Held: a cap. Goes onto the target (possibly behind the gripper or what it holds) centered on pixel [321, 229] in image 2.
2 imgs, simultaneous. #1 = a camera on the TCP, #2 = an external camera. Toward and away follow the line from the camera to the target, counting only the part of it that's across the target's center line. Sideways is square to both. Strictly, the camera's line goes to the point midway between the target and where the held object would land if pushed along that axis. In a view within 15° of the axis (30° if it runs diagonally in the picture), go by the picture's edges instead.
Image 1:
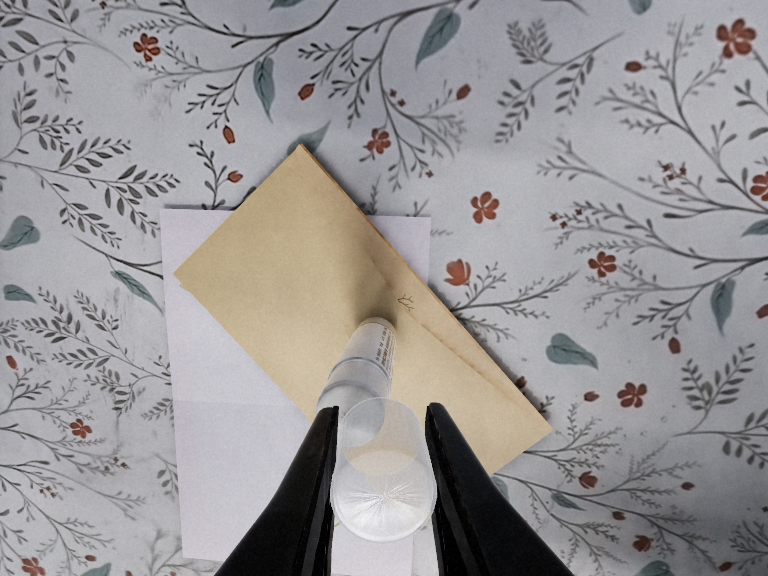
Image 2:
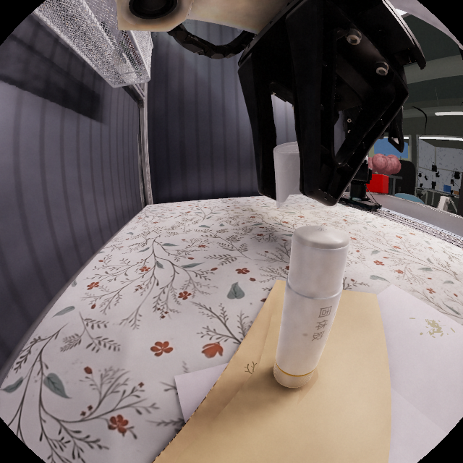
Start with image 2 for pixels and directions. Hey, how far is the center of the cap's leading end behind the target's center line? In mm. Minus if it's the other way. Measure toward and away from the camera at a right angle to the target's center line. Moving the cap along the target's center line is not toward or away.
9.1
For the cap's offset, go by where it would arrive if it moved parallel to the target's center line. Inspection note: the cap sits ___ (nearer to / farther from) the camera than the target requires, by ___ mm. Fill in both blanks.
Farther from, 9.1 mm
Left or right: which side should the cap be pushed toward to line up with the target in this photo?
right
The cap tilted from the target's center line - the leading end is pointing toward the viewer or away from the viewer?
toward
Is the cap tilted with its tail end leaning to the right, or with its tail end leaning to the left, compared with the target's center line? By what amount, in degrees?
left, 5.2 deg
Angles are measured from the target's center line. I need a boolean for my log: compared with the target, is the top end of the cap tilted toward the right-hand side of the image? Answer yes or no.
no
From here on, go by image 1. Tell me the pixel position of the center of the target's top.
[347, 419]
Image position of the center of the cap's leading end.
[380, 437]
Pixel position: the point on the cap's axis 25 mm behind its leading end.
[384, 497]
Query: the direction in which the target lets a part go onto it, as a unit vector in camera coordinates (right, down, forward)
[0.08, -0.15, 0.99]
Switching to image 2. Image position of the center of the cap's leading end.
[306, 206]
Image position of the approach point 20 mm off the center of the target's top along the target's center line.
[325, 176]
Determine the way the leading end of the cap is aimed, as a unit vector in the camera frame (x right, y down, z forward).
[0.09, 0.97, 0.21]
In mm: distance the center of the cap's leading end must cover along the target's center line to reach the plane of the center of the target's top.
6.8 mm
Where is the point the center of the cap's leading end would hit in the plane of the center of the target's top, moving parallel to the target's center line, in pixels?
[306, 221]
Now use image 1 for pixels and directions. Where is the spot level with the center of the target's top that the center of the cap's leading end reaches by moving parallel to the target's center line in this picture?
[382, 425]
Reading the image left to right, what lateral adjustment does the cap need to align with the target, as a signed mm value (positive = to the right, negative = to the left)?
-11.4 mm
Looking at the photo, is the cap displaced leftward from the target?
No
